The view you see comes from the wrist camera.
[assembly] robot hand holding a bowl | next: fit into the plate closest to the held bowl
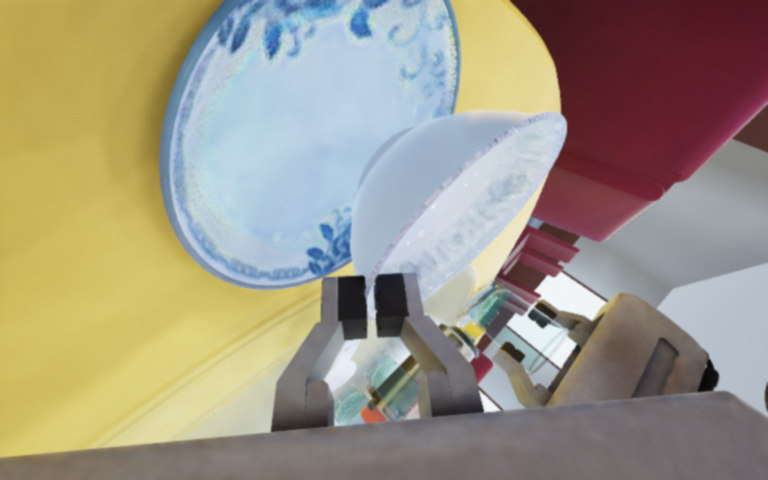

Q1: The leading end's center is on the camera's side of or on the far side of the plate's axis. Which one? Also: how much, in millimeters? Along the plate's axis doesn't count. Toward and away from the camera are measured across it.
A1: 10.5 mm to the far side
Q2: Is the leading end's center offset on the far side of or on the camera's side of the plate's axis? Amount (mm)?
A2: 10.5 mm to the far side
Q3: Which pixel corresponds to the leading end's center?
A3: (397, 171)
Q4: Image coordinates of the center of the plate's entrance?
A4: (353, 162)
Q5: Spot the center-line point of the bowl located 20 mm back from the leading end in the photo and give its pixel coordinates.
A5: (424, 196)
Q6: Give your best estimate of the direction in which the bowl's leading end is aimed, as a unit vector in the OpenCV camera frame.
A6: [-0.62, -0.68, 0.39]
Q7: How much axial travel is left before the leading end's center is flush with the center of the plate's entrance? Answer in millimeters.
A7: 17.2 mm
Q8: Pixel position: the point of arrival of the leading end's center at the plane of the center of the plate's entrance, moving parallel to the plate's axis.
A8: (373, 155)
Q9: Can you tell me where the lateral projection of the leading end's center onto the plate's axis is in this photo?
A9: (377, 180)
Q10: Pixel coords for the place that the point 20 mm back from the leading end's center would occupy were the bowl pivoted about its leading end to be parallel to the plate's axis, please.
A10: (427, 192)
